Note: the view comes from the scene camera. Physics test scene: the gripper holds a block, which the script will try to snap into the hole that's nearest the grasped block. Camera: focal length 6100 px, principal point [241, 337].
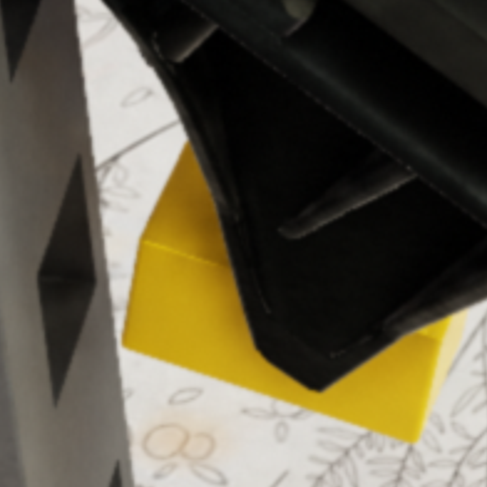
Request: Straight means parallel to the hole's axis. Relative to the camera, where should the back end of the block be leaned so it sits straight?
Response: Toward the camera
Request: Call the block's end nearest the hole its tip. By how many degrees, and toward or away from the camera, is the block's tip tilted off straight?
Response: 5 degrees, toward the camera.
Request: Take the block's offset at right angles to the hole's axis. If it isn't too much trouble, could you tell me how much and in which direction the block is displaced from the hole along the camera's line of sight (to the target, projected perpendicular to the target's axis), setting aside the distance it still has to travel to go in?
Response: 3 mm away from the camera
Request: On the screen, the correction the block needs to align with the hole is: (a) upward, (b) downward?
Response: (b) downward
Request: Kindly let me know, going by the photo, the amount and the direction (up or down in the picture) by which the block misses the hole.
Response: Up, 7 mm
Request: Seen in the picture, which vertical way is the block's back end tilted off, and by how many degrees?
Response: Down, 13°
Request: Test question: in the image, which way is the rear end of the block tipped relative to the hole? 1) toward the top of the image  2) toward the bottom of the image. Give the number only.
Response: 2
